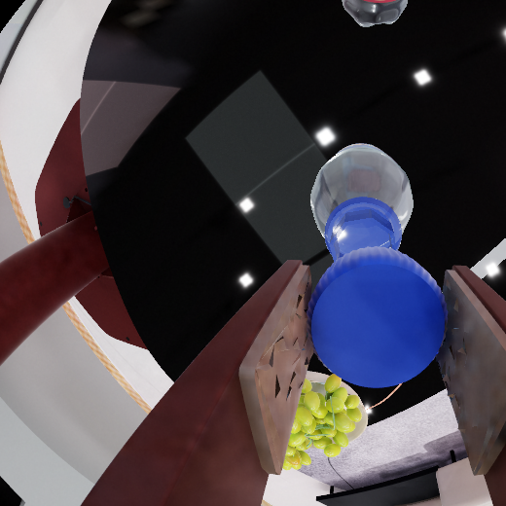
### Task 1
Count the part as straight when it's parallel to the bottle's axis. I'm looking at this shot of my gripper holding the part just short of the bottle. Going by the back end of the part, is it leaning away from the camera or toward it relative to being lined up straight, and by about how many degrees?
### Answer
Toward the camera, 15°

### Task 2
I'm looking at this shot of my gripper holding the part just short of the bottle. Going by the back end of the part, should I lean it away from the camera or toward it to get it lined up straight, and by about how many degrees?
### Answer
Away from the camera, 15°

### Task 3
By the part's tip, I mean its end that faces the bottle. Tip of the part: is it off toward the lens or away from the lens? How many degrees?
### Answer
Away from the lens, 15°

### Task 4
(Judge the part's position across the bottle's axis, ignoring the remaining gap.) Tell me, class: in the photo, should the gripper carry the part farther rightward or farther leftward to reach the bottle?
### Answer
It should carry it farther leftward.

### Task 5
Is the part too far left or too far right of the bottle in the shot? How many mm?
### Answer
Right, 2.3 mm

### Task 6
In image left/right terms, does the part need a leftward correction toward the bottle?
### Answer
Yes
